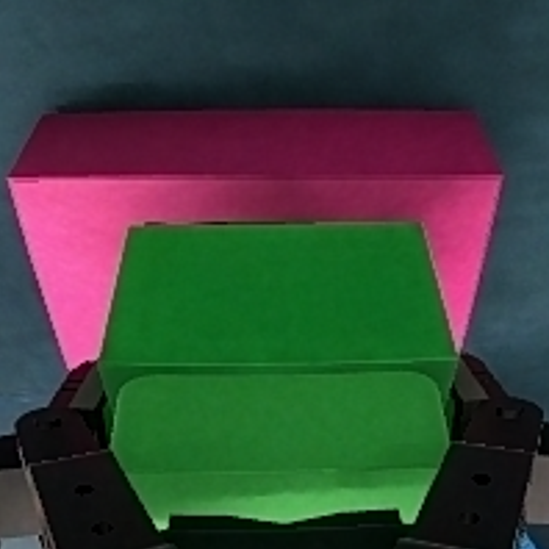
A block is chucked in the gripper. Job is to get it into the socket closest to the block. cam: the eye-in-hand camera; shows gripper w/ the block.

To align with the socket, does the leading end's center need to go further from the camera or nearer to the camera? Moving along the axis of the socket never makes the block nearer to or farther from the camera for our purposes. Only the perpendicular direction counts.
Further
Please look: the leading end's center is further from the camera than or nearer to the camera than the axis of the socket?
Nearer
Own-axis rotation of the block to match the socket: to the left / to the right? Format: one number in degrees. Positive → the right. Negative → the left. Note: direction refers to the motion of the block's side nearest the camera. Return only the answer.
0
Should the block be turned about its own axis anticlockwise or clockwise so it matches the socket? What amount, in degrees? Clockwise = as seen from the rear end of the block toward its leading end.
0°
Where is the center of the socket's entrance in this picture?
(277, 314)
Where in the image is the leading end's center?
(276, 324)
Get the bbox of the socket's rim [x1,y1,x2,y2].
[142, 220, 408, 385]
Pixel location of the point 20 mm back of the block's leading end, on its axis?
(278, 392)
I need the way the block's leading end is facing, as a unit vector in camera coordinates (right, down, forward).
[-0.04, -0.61, 0.79]
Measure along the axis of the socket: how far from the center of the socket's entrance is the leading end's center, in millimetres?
24 mm
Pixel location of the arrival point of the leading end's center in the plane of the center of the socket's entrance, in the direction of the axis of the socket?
(276, 257)
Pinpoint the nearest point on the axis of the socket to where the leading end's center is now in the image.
(276, 380)
